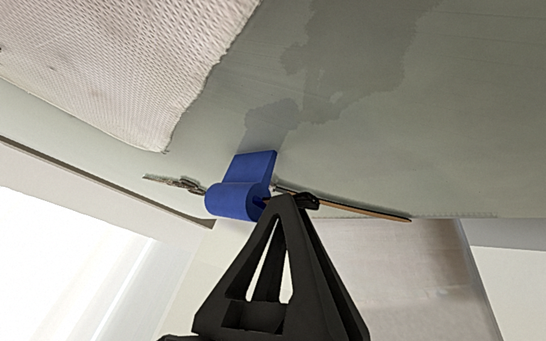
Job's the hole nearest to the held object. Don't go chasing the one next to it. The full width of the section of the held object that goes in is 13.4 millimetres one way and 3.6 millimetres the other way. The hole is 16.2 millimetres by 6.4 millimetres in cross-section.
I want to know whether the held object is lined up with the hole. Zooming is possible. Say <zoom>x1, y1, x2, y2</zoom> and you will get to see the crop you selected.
<zoom>220, 150, 320, 250</zoom>
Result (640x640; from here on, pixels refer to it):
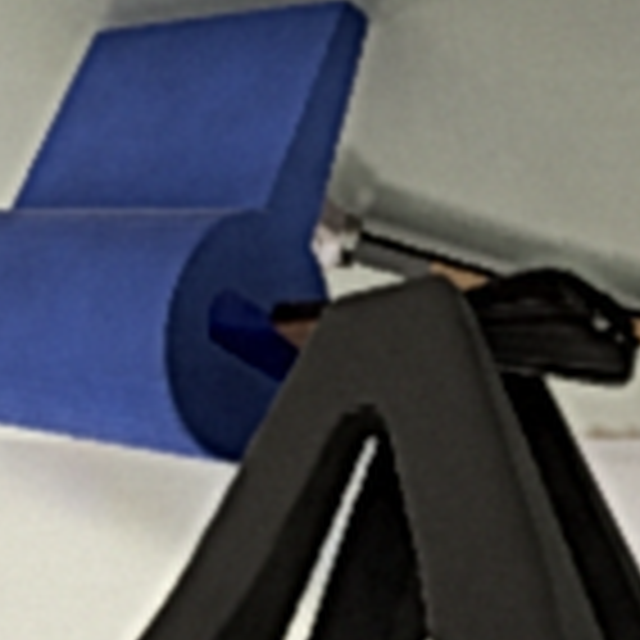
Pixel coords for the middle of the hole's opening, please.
(255, 336)
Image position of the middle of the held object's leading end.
(296, 337)
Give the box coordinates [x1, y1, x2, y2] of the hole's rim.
[207, 287, 299, 382]
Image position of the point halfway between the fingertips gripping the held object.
(430, 318)
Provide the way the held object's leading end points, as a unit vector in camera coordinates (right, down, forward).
[-0.79, 0.12, 0.60]
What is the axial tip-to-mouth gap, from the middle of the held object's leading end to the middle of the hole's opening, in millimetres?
2
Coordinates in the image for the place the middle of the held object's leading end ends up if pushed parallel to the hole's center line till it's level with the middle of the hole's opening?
(283, 335)
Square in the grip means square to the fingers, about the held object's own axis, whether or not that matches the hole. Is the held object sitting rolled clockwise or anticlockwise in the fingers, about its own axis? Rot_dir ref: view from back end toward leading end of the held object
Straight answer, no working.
clockwise
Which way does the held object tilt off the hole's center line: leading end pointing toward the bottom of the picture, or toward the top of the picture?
down
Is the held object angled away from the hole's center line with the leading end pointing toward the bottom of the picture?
yes
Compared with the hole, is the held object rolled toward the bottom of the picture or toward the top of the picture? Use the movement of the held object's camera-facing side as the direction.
up
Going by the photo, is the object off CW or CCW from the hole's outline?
It's off 8° CW.
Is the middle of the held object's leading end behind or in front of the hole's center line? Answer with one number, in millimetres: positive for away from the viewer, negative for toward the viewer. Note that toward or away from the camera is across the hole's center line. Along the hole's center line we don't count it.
5
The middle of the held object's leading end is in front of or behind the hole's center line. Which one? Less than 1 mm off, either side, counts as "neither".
behind
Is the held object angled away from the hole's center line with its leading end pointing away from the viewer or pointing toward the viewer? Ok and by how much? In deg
0 degrees
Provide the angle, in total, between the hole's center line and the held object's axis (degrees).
5
